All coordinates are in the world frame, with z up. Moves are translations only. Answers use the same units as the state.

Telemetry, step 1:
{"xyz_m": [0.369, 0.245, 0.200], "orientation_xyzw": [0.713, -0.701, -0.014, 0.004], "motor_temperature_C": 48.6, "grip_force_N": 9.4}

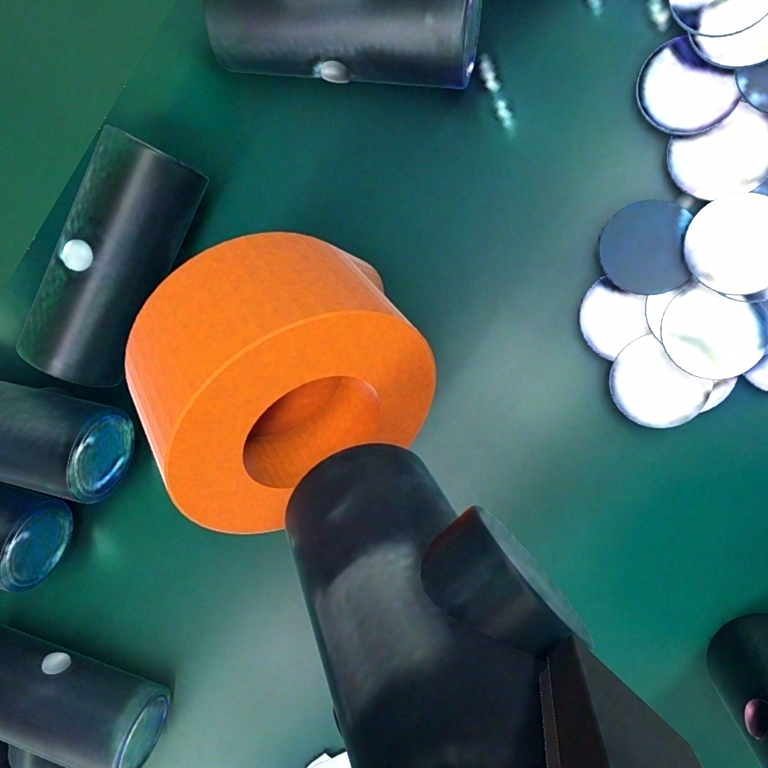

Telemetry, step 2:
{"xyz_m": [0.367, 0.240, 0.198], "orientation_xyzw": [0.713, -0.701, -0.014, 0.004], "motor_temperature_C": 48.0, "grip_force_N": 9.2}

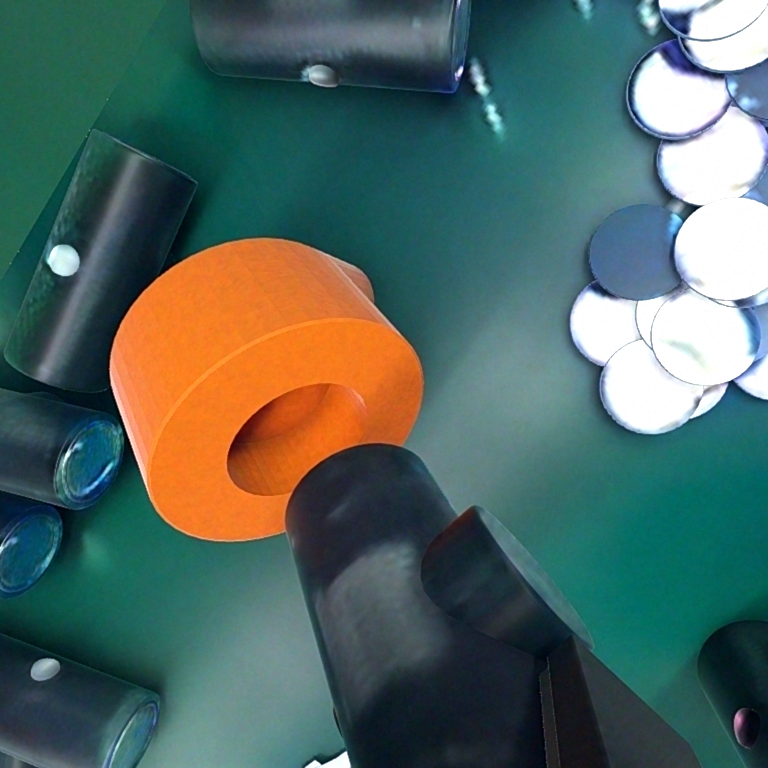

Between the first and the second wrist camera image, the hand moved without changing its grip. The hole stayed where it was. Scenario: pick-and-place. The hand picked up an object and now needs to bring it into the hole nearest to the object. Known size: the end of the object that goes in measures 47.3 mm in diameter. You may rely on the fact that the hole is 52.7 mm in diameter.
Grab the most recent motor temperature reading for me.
48.0 C
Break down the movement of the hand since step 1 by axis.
[-0.002, -0.005, -0.002]
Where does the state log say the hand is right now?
[0.367, 0.240, 0.198]
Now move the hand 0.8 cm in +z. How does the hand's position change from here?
[0.000, 0.000, 0.008]
